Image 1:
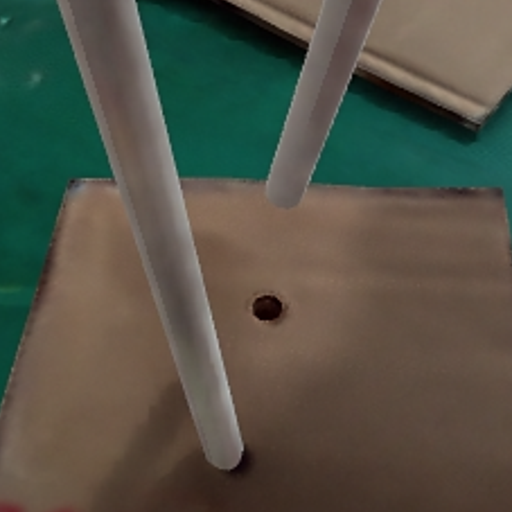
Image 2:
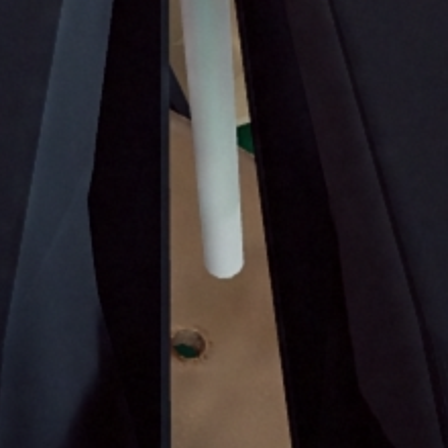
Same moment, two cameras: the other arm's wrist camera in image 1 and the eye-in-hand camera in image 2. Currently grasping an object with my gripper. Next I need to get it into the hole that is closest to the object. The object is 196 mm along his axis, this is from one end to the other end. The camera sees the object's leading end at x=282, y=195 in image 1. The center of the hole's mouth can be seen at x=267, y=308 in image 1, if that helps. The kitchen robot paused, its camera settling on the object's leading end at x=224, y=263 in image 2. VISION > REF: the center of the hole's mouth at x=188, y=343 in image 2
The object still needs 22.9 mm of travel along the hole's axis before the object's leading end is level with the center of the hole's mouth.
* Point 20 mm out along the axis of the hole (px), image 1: x=264, y=215
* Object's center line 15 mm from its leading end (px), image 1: x=309, y=121
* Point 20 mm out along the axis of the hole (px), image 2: x=221, y=260
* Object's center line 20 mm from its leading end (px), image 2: x=217, y=174
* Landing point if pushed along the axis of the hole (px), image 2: x=186, y=359
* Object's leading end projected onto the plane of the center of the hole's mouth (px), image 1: x=283, y=304
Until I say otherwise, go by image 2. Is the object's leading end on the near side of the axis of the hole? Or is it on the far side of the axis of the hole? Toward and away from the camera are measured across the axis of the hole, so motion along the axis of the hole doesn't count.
Near side
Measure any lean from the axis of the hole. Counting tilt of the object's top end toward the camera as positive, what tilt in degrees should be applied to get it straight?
-9.7°
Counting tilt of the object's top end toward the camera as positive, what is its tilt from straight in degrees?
9.7°
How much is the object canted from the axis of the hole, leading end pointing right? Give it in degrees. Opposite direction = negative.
12.4
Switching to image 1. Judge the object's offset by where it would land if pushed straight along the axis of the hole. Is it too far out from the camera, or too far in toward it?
Too far out from the camera, 0.7 mm.
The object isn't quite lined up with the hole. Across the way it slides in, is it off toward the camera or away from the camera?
away
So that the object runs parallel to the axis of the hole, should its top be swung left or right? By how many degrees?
10.6 degrees left
